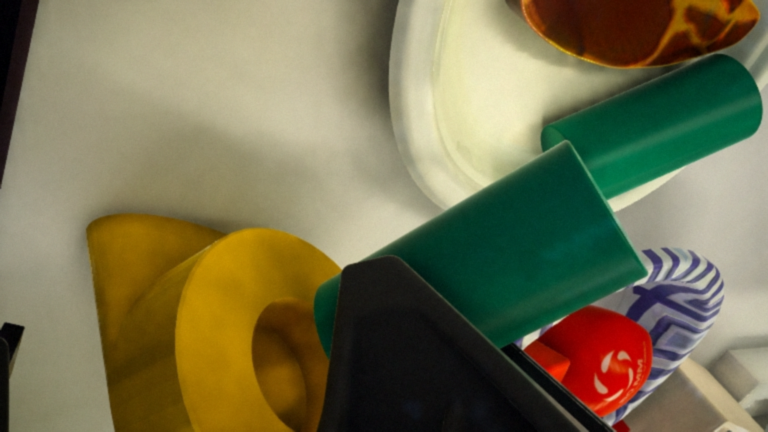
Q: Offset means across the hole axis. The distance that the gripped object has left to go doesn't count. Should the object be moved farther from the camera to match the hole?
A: No
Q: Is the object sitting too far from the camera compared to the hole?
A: Yes
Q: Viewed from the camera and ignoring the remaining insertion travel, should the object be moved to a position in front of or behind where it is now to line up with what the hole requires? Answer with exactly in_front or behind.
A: in_front
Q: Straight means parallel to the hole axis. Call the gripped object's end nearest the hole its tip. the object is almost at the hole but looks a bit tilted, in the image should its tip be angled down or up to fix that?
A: its tip should be angled up.
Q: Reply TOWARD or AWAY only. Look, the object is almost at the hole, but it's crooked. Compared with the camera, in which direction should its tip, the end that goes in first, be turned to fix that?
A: AWAY
